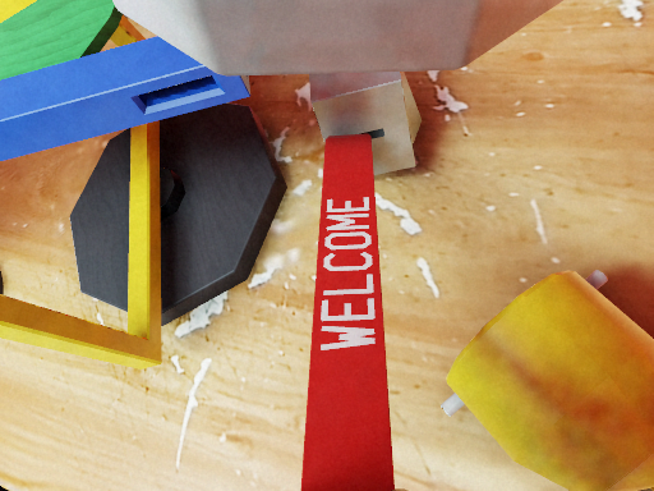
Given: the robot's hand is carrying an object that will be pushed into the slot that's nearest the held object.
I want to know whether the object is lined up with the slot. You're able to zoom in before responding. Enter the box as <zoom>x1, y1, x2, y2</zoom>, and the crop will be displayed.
<zoom>240, 60, 440, 260</zoom>
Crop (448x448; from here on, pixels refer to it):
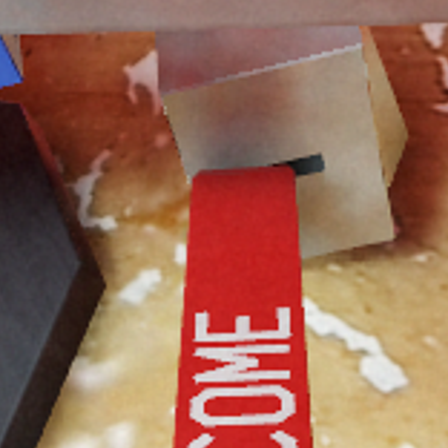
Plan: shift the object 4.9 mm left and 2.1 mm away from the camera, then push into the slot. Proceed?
Not yet. That move goes the wrong way. Swing the object's rear end 3.1 degrees right and 12.2 degrees away from the camera, pivoting on its leading end. Turn it 9.3 degrees counterclockwise, as seen from its rear end. Move the object 4.9 mm right and 2.1 mm away from the camera. Then guide it straight in.
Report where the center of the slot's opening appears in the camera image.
(271, 173)
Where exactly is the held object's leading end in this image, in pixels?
(243, 170)
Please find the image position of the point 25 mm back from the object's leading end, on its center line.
(243, 245)
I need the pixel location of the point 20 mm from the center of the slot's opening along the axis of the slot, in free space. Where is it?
(282, 251)
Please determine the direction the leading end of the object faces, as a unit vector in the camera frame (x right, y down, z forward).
[0.03, -0.64, 0.77]
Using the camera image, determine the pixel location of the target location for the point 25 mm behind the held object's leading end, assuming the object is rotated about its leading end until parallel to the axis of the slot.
(255, 270)
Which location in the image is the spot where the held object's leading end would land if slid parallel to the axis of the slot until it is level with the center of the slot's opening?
(243, 168)
